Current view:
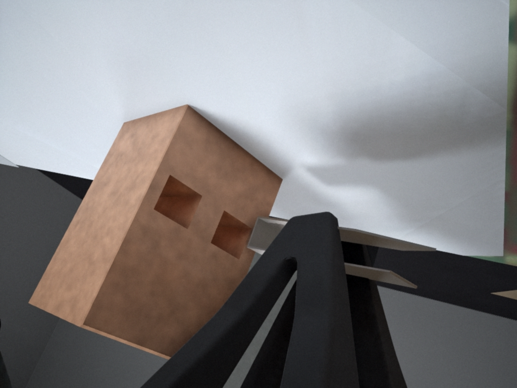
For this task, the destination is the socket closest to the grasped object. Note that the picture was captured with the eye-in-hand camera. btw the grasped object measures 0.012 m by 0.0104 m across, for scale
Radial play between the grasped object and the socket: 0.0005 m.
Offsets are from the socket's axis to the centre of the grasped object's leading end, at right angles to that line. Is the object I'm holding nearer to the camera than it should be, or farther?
It's farther than it should be.
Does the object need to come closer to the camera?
Yes.
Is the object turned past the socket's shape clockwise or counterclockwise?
counterclockwise
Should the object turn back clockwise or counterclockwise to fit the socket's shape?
clockwise
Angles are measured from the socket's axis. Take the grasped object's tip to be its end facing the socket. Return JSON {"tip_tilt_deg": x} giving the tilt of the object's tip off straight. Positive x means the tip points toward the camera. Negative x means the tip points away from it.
{"tip_tilt_deg": -2}
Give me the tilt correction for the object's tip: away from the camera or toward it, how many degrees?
Toward the camera, 2°
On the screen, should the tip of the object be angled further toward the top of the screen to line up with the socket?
No
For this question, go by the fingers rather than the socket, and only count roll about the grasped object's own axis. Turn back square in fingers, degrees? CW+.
+7°
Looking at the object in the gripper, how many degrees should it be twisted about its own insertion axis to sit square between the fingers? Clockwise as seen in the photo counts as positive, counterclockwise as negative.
7°
